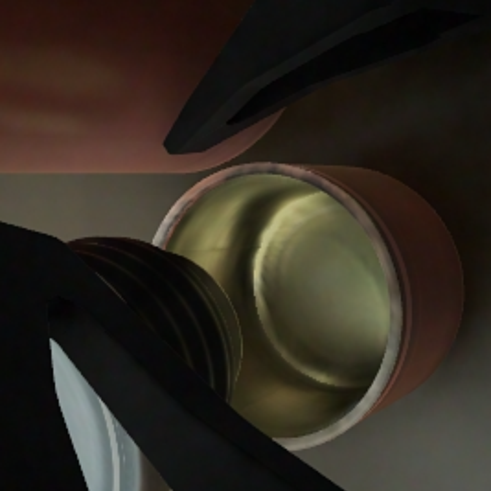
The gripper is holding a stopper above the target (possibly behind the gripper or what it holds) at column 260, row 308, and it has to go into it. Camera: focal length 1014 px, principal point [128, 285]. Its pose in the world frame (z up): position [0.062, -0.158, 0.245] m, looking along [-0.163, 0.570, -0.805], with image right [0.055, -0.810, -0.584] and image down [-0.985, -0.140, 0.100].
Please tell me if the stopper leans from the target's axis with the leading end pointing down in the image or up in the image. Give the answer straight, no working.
up

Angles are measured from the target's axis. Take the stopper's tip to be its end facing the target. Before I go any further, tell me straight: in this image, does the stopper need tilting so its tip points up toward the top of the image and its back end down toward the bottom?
No

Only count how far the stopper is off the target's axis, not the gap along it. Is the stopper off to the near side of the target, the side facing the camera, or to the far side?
near

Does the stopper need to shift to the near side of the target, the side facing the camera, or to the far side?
far

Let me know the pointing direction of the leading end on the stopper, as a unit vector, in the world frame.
[0.08, 0.12, -0.99]

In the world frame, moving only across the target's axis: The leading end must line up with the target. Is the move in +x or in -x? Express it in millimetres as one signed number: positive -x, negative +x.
1.2

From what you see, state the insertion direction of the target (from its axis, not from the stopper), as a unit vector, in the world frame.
[0.00, 0.00, -1.00]

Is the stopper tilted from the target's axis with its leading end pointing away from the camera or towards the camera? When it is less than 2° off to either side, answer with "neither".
away

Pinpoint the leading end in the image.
[161, 337]

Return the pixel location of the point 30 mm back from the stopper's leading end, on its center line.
[71, 383]

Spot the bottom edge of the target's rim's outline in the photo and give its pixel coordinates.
[294, 439]

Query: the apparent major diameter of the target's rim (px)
269 px

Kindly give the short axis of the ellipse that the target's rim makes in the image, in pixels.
235 px

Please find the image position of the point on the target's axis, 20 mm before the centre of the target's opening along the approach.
[213, 320]

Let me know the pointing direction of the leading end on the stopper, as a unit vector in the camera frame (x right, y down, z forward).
[0.49, -0.20, 0.85]

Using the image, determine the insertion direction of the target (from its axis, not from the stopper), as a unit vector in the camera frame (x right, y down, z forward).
[0.58, -0.10, 0.81]

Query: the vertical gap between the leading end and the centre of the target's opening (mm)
46.8 mm

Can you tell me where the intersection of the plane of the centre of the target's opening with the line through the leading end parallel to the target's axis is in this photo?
[281, 306]
